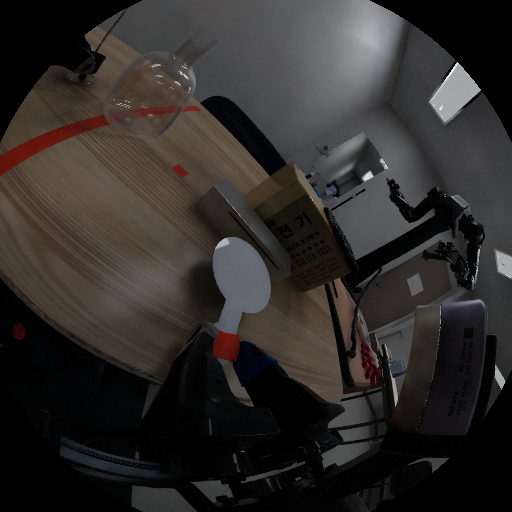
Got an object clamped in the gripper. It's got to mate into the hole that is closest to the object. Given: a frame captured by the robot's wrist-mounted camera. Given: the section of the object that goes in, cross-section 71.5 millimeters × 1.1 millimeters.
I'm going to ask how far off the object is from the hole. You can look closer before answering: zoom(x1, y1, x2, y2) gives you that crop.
zoom(160, 130, 390, 360)
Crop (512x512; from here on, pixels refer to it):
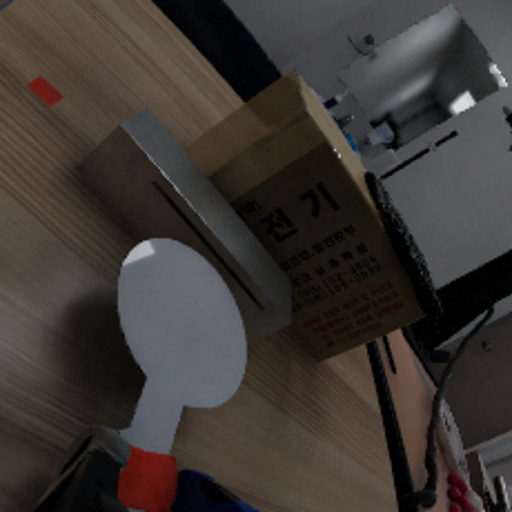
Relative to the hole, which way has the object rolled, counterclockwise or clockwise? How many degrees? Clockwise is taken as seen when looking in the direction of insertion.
0°
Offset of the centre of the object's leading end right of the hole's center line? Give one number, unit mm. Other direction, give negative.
0.4
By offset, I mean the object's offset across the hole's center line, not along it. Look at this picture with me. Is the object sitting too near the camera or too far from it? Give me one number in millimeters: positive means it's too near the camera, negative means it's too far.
+3.4 mm
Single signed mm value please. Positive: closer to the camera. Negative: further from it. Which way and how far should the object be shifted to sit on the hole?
-3.4
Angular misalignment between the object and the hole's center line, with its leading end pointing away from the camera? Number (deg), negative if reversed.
-9
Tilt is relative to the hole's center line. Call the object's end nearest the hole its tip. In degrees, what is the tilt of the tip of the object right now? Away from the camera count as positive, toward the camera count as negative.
-9°
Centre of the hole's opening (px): (212, 249)
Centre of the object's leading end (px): (208, 262)
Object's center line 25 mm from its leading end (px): (195, 300)
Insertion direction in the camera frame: [0.17, -0.54, 0.82]
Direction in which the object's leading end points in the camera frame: [0.20, -0.66, 0.73]
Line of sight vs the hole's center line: 31°
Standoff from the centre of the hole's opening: 17.8 mm
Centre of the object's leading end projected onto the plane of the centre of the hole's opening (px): (214, 244)
